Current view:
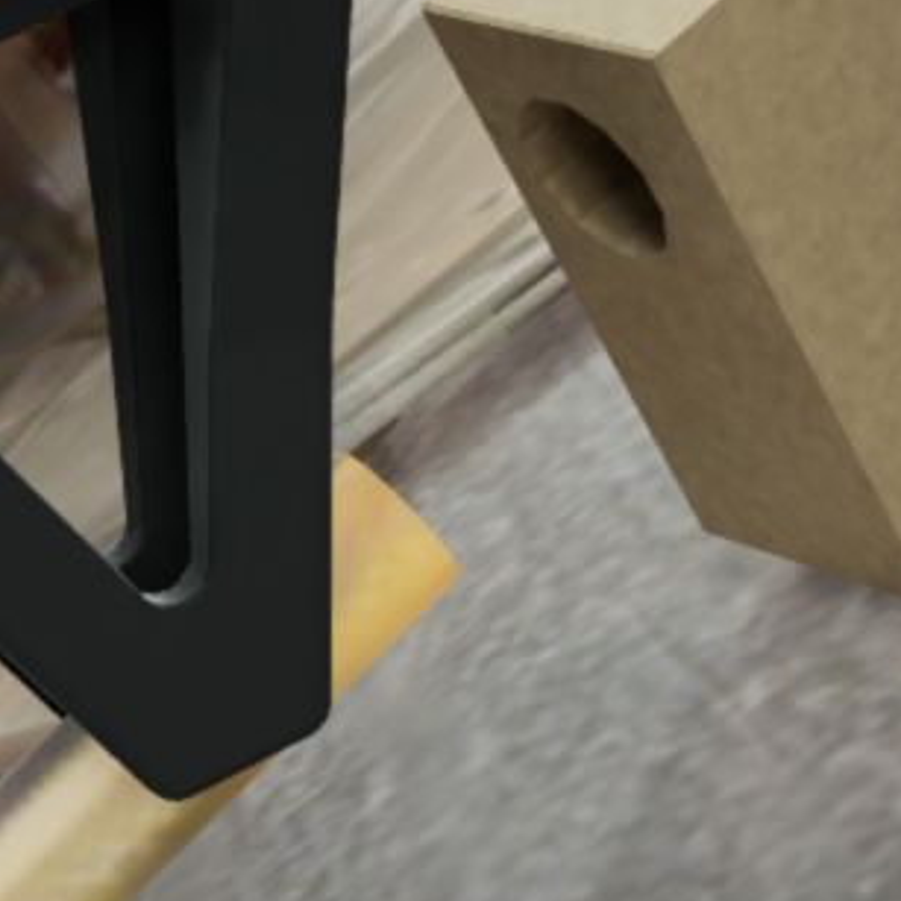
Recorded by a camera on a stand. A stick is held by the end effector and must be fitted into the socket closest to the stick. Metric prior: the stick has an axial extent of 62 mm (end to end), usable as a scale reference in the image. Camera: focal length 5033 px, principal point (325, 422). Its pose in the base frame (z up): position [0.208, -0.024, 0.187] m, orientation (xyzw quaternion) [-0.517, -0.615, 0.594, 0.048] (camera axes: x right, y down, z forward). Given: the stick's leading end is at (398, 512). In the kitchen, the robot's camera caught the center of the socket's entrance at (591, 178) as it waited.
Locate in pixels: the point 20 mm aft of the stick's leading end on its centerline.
(214, 693)
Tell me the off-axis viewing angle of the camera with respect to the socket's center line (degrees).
66
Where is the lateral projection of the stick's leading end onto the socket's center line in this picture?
(307, 430)
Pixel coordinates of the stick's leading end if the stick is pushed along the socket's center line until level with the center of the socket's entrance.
(681, 256)
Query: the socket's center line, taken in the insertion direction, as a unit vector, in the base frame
[-0.91, 0.41, 0.00]
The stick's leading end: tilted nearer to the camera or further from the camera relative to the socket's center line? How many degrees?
12° nearer
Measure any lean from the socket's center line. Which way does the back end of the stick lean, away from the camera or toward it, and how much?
Away from the camera, 12 degrees.
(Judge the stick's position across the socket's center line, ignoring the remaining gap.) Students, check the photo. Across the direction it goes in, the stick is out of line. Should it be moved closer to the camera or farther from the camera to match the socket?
Farther
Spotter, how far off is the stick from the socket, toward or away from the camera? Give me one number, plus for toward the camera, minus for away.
+3 mm
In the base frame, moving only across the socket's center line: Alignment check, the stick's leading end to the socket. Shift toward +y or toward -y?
-y
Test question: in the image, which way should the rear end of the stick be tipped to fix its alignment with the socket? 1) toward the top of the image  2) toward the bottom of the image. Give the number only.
1
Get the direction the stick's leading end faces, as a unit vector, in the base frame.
[-0.82, 0.56, 0.11]
